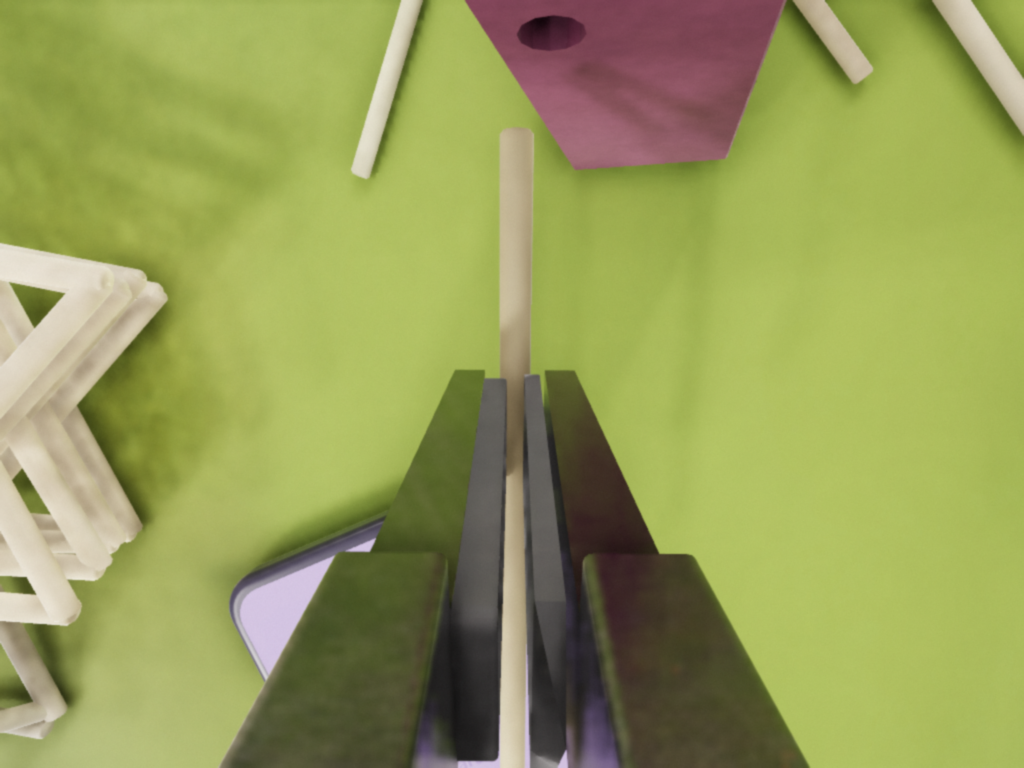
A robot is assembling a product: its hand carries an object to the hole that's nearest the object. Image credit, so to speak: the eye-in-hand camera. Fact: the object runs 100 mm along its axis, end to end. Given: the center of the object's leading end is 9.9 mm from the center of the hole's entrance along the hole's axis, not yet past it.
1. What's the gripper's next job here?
Swing the object's rear end 7° toward the camera, pivoting on its leading end. Move the object 4 mm right and 2 mm toward the camera. Then guide it straight in.
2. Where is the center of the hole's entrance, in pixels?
(551, 34)
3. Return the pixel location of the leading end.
(516, 129)
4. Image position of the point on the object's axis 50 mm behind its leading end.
(514, 502)
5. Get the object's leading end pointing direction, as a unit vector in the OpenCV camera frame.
[0.01, -0.97, -0.25]
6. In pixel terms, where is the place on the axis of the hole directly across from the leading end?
(550, 124)
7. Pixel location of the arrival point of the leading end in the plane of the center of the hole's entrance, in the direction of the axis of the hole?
(516, 43)
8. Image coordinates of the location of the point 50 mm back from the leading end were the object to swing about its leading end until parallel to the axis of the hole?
(517, 521)
